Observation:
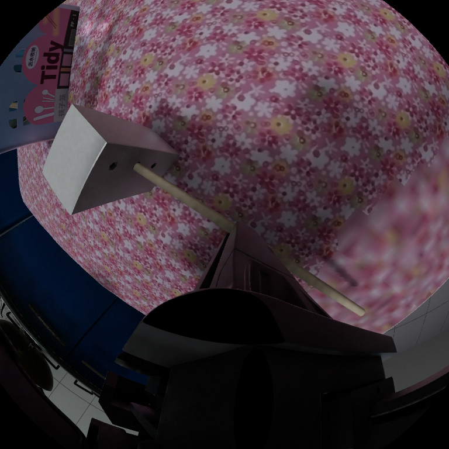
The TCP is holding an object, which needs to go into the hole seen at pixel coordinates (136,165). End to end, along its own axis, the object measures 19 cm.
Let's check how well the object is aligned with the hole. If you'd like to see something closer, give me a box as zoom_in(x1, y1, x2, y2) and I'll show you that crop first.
zoom_in(90, 120, 190, 220)
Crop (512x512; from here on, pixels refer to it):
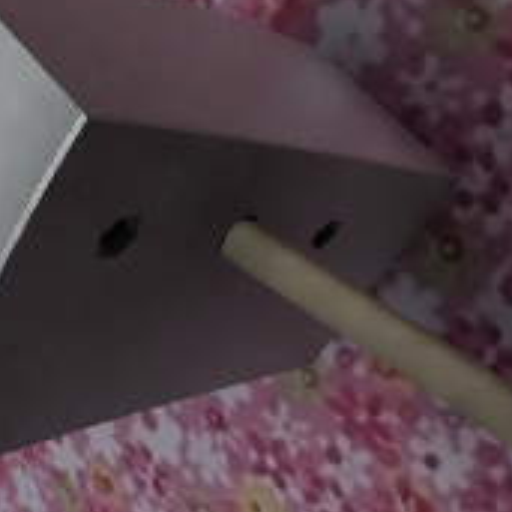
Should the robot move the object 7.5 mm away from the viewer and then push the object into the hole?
Not yet. Swing the object's back end 11.2° toward the bottom of the picture, pivoting on its leading end. Then make that move, and push it straight in.
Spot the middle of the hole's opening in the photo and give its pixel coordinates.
(238, 235)
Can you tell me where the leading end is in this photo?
(234, 236)
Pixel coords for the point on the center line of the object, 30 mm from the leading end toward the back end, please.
(479, 394)
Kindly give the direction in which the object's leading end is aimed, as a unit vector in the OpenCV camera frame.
[-0.83, -0.54, -0.16]
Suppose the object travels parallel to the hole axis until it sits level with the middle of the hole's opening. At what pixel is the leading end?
(214, 216)
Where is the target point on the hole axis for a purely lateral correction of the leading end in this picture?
(256, 254)
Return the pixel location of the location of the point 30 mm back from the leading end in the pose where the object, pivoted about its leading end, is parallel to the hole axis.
(440, 441)
